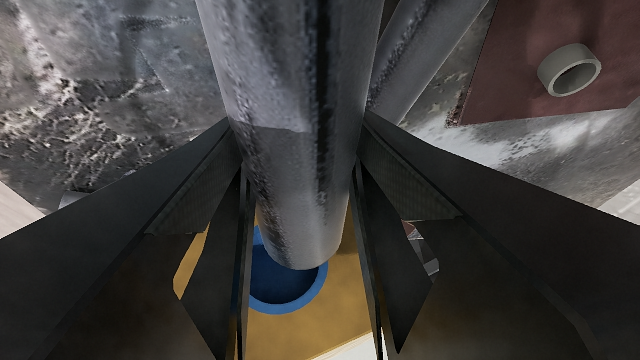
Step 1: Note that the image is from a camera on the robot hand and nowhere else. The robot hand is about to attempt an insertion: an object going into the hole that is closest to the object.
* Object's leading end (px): [302, 231]
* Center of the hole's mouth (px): [279, 262]
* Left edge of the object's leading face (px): [262, 238]
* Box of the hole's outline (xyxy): [238, 226, 319, 304]
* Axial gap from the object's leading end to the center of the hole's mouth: 14.0 mm
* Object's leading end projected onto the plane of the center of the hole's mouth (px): [303, 245]

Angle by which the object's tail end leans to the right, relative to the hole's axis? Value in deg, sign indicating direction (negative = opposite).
1

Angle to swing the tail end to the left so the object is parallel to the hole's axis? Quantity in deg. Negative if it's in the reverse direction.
1

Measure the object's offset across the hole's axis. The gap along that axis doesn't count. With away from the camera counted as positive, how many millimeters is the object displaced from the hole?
5.8 mm

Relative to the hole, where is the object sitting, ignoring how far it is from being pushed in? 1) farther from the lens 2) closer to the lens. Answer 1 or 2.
1
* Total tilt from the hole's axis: 1 deg
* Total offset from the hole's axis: 12.7 mm
